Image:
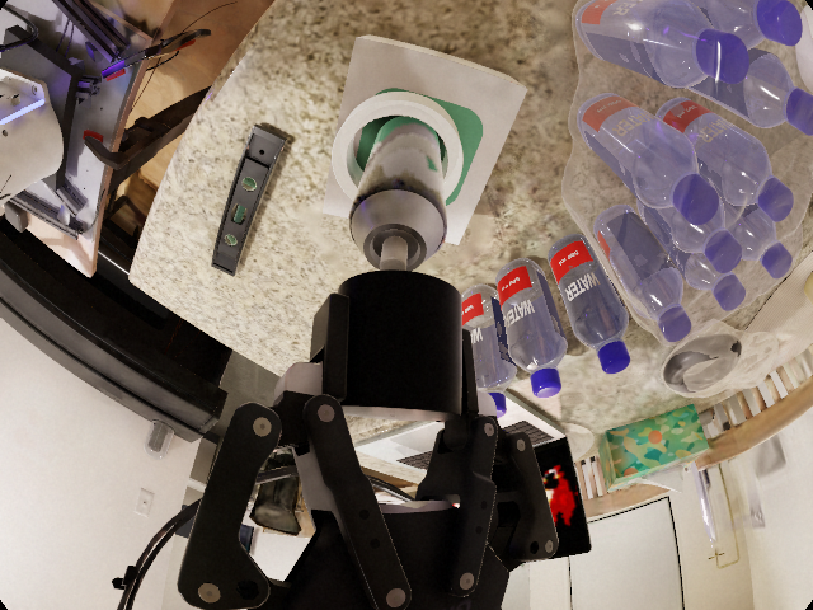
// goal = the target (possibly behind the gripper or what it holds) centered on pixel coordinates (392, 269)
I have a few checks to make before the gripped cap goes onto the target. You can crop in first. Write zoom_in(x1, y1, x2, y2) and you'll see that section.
zoom_in(320, 170, 540, 390)
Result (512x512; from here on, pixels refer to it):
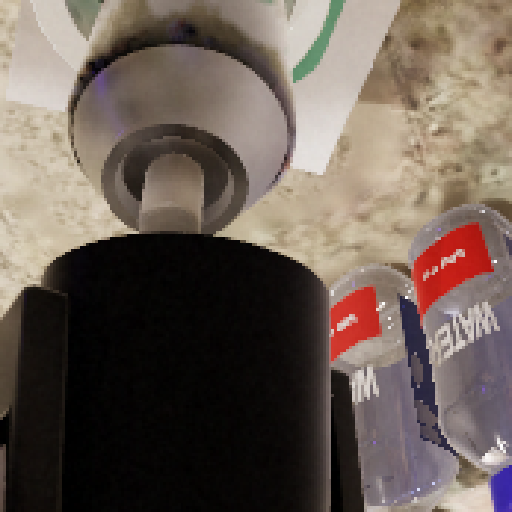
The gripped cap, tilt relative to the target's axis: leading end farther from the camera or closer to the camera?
Closer
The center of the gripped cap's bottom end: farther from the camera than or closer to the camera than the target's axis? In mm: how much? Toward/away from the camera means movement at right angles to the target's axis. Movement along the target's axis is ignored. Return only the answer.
2.6 mm farther
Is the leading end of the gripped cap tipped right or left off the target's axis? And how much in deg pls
1° left
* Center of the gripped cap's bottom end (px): (184, 301)
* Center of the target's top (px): (168, 230)
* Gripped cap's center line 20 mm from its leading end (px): (177, 410)
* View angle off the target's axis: 41°
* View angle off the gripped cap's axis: 66°
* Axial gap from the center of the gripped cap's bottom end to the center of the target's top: 15.8 mm
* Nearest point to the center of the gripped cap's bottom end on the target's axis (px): (162, 289)
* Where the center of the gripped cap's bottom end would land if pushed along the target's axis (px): (189, 243)
